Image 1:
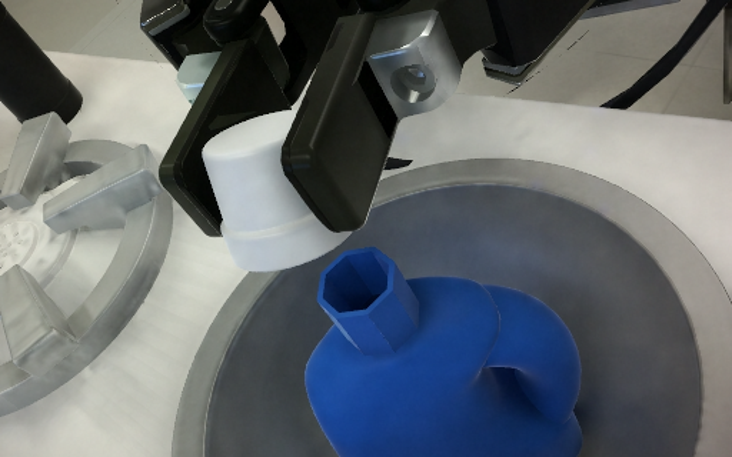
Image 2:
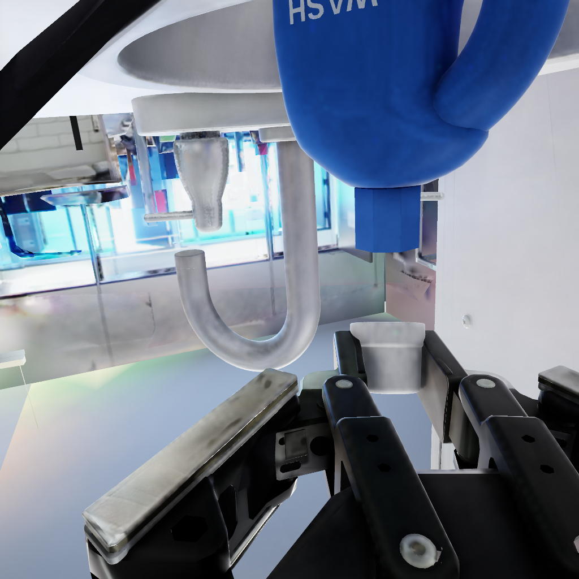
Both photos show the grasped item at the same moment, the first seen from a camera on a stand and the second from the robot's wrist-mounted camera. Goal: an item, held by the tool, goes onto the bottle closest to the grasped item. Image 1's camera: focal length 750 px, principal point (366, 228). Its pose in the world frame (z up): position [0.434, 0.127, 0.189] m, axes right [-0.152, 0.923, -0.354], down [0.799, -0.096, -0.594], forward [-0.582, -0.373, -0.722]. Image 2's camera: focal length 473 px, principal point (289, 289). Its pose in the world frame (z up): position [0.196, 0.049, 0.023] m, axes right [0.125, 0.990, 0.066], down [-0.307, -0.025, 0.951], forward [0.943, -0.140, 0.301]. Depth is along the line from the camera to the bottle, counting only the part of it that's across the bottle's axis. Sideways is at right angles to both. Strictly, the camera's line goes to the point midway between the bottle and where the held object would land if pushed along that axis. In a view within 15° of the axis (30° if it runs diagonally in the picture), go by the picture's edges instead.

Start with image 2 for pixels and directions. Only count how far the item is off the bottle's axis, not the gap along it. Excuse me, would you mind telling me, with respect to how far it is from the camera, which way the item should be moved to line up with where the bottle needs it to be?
Nearer the camera

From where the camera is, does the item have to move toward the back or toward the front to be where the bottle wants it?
front

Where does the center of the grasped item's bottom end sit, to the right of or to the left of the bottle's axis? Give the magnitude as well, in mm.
0.1 mm left

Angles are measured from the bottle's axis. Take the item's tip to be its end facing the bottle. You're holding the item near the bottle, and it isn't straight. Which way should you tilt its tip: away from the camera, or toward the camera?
toward

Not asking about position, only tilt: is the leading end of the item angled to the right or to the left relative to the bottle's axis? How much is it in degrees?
0.5 degrees left
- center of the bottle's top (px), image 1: (355, 281)
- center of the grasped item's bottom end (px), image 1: (294, 238)
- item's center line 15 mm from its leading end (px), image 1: (269, 169)
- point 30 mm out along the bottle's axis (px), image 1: (301, 201)
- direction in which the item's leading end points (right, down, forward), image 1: [0.28, 0.87, 0.41]
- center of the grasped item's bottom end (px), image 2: (387, 323)
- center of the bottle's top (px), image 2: (387, 245)
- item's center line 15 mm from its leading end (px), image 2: (387, 367)
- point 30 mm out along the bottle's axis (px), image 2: (387, 334)
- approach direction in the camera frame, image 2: [-0.07, -0.95, -0.30]
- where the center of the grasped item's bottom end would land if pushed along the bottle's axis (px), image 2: (386, 239)
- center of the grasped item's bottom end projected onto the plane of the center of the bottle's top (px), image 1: (350, 315)
